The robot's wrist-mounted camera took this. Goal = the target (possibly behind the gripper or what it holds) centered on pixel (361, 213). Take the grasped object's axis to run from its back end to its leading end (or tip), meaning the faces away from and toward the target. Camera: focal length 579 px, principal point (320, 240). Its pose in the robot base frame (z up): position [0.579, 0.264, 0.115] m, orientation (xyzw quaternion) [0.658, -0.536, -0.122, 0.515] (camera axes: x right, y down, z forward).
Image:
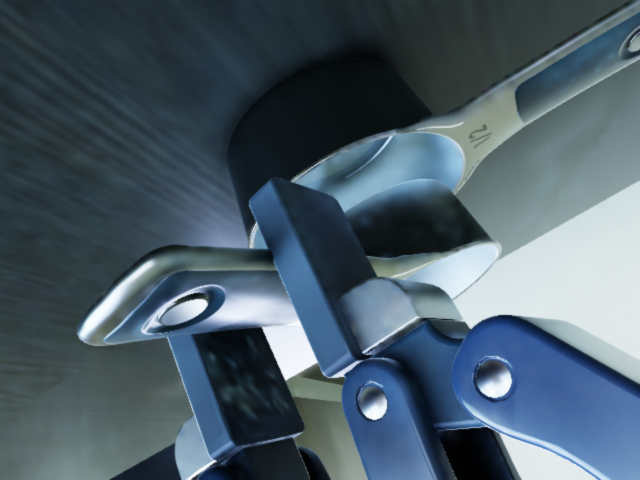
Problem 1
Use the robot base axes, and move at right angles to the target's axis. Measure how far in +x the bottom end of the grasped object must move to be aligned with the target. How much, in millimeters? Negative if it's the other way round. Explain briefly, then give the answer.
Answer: Move right ≈ -0.2 mm, along [0.68, -0.73, 0.00]
Move away from the camera ≈ -5.4 mm, along [-0.73, -0.68, 0.00]
x: -0.2 × 0.68 + -5.4 × -0.73 = 3.8 mm
So: 3.8

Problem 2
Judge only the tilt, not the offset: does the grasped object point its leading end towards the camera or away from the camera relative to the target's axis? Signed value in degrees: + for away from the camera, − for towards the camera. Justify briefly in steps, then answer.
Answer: Leading end at (371, 232)
10 mm back along its center line: (387, 258)
If it were straight, that would be at (385, 258)
The difference has a component of 0.8 px away from the camera
At about 1.21 px/mm, that's 0.8 / 1.21 = 0.7 mm
Its back end leans asin(0.7 / 10) = 4° that way, so its leading end points towards the camera
So: -4

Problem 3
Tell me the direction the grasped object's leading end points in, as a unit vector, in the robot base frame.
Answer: [0.01, 0.09, -1.00]

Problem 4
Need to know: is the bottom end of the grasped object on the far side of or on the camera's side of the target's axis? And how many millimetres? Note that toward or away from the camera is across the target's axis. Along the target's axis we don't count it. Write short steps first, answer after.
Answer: Leading end at (371, 232), target at (361, 213)
Gap along the axis ≈ 4.8 mm
Pushed straight in, it lands at (365, 220)
Its miss has a component of 7.6 px away from the camera
Scale that way ≈ 1.42 px/mm
Offset = 7.6 / 1.42 = 5.4 mm
So: 5.4 mm to the far side

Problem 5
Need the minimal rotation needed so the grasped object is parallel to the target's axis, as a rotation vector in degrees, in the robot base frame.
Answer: [-5, 0, 0]

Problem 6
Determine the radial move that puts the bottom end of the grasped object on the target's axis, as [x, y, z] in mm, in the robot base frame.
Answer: [3.8, 3.8, 0.0]
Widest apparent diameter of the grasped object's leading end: 172 px
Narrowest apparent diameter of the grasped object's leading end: 62 px
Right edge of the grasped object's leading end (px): (445, 187)
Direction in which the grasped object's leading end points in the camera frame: [-0.46, -0.80, 0.39]
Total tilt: 5°
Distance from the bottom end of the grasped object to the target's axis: 5.4 mm
